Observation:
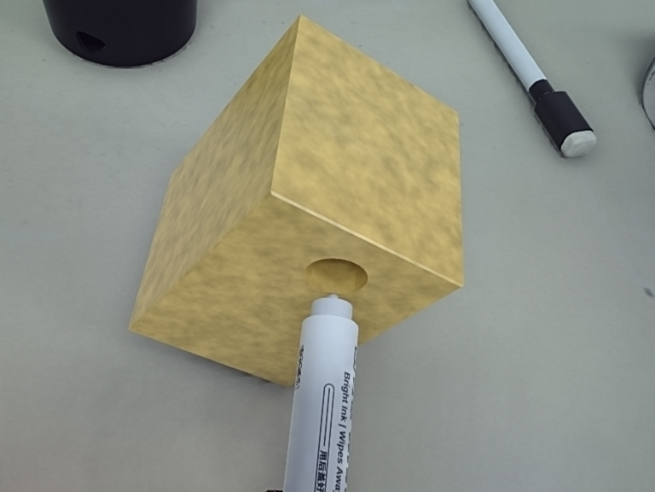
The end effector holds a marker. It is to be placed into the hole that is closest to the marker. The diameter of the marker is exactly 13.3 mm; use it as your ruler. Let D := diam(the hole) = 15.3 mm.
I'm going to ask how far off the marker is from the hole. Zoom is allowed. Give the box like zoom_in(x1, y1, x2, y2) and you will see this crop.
zoom_in(240, 212, 520, 492)
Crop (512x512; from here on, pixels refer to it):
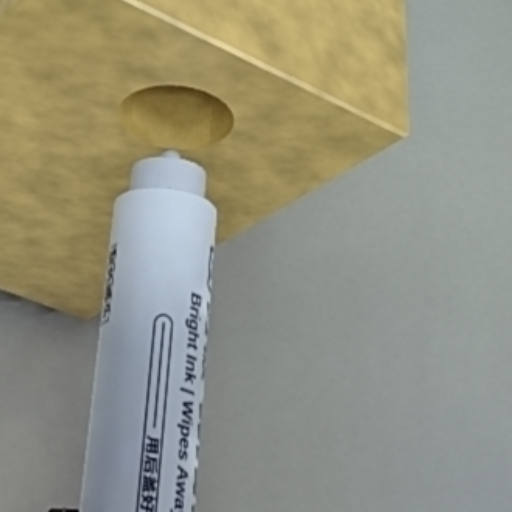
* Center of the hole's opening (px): (175, 118)
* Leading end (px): (171, 150)
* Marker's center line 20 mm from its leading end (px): (157, 295)
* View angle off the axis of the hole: 57 degrees
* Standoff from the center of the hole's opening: 2.4 mm
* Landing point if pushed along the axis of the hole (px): (172, 135)

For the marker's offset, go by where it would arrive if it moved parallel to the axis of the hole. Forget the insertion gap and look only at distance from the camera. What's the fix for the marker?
Move it toward the camera.

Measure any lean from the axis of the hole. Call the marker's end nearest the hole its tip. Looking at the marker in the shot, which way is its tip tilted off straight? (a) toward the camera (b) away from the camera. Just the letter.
a
